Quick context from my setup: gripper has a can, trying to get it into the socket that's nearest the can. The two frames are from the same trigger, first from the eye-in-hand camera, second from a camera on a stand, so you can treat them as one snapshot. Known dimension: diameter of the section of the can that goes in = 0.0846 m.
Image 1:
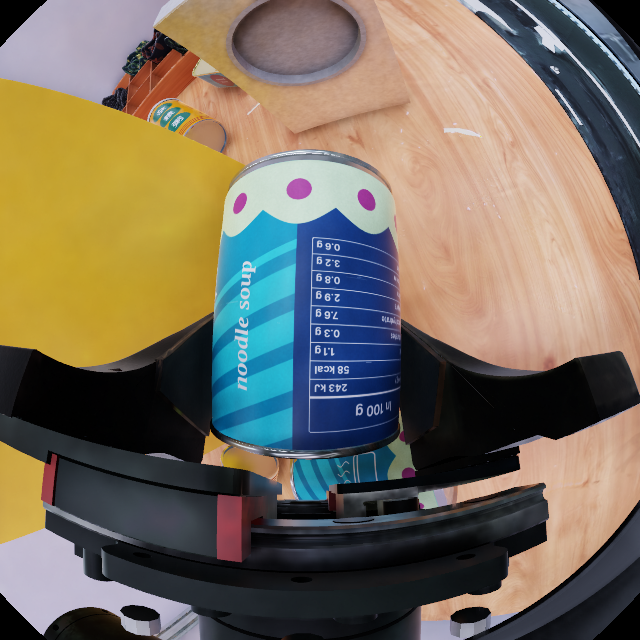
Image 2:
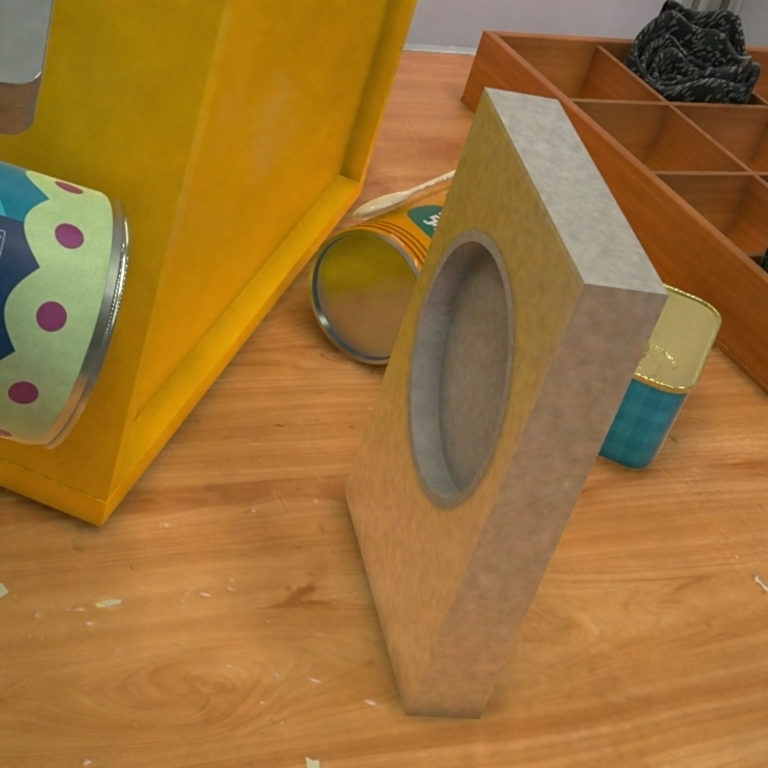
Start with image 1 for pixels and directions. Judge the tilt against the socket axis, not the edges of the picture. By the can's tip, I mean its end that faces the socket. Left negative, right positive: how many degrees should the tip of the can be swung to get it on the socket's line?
-6°
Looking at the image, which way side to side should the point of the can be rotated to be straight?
Left
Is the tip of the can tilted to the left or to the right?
The tip is tilted to the right.
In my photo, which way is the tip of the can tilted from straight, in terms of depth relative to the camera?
Away from the camera
